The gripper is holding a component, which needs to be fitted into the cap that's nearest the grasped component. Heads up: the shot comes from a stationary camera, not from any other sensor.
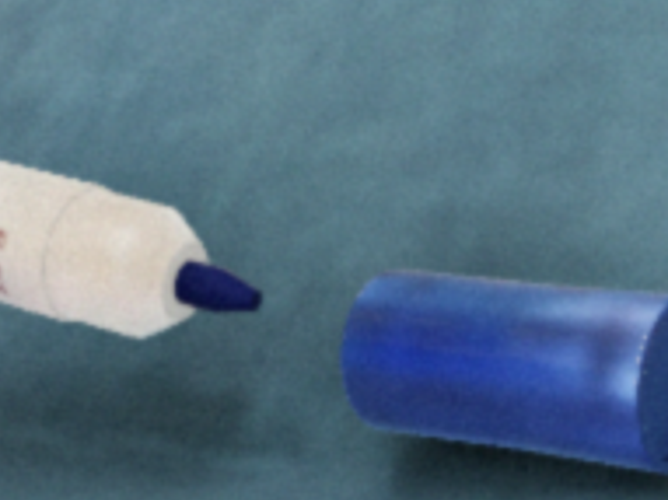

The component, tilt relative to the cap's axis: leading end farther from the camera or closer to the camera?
Farther
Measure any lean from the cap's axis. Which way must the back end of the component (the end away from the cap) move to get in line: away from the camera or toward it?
Away from the camera
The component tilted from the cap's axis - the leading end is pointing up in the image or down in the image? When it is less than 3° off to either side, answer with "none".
Down
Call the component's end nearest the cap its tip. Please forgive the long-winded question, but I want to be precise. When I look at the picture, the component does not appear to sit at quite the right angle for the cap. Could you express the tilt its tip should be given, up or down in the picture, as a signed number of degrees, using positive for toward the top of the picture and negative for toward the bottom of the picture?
+8°
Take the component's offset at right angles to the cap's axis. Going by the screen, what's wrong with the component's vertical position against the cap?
It's high
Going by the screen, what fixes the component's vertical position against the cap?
Bring it lower
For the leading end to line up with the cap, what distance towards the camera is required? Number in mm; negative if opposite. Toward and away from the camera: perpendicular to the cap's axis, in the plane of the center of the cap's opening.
-6.7
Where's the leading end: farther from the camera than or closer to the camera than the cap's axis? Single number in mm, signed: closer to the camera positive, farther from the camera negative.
6.7
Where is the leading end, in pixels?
(256, 300)
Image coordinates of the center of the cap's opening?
(389, 349)
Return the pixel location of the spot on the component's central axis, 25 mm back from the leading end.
(47, 244)
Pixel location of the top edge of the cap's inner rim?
(397, 276)
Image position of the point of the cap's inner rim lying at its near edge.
(343, 344)
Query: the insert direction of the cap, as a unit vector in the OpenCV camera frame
[0.77, 0.11, -0.63]
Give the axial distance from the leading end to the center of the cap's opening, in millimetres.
11.3 mm
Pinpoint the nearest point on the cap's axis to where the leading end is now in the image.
(298, 338)
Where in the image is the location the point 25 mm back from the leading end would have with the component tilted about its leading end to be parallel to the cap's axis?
(81, 282)
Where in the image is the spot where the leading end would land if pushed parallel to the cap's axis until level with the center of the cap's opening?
(348, 310)
